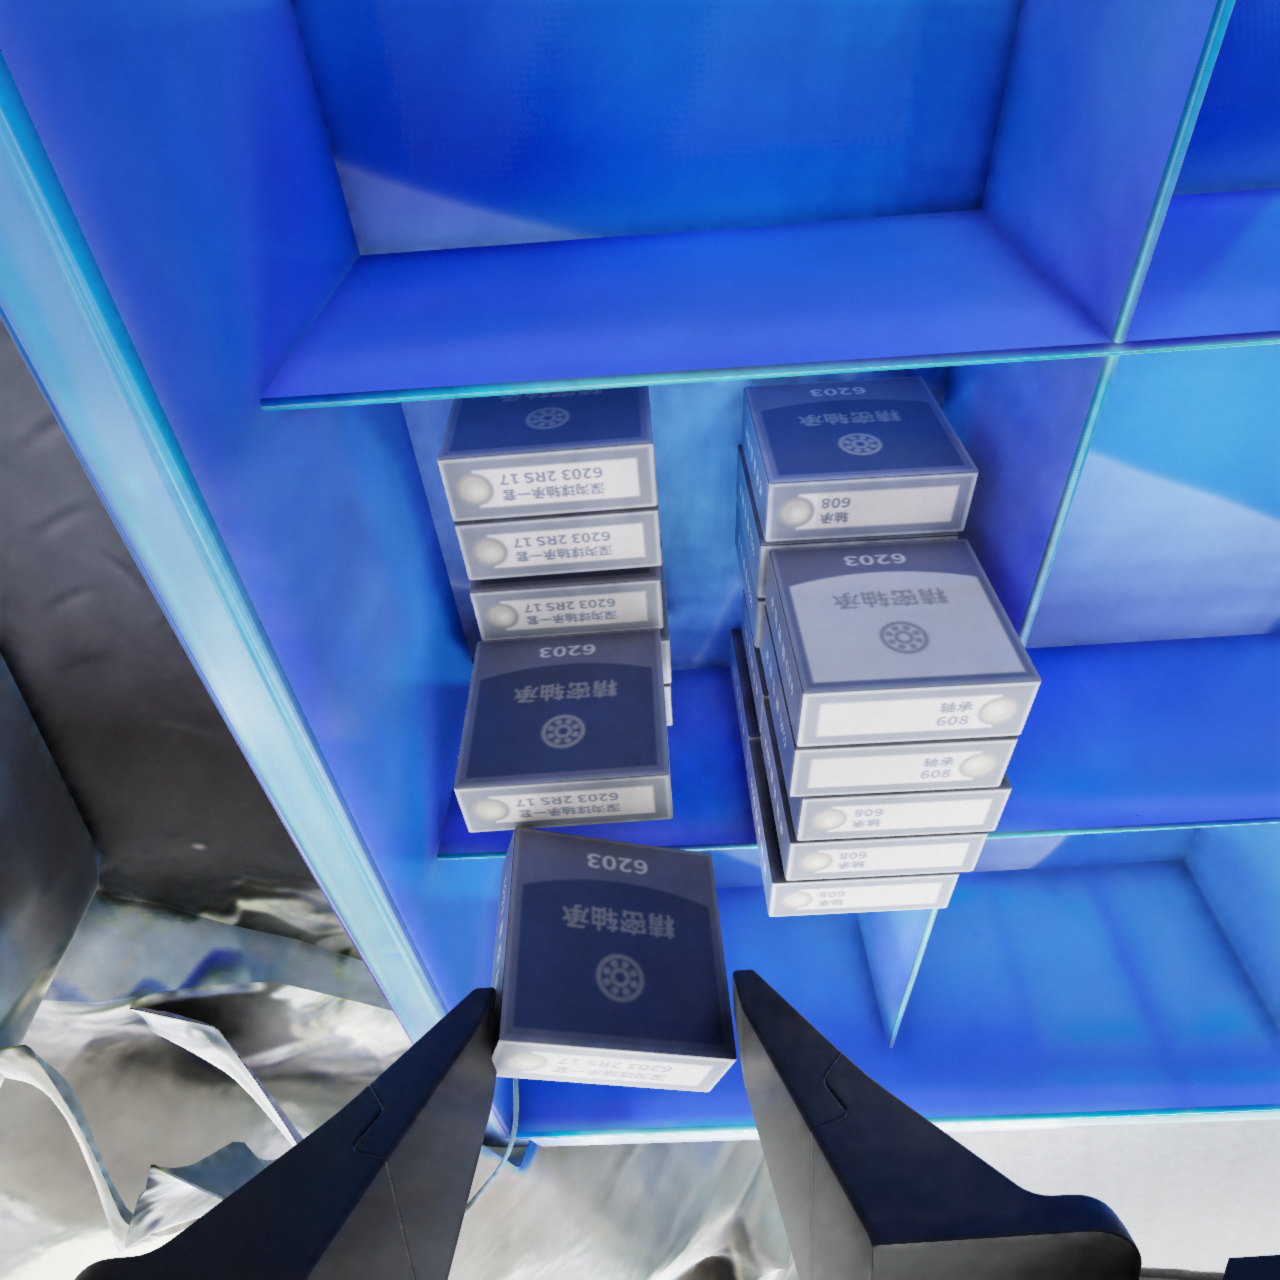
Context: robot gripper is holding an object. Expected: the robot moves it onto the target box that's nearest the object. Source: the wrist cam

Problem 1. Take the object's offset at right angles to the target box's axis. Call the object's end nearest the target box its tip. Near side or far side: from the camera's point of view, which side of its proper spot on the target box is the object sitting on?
Near side
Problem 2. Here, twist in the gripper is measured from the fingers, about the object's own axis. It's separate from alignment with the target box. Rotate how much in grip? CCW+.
+20°
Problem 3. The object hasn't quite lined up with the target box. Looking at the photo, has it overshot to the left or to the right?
It has overshot to the right.
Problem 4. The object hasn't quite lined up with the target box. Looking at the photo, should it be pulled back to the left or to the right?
It should be pulled back to the left.
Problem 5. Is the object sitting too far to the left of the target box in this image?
No
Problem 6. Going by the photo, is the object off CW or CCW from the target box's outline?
It's off 20° CW.
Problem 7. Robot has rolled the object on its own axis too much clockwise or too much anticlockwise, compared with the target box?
clockwise
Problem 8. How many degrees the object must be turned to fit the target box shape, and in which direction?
20° counterclockwise
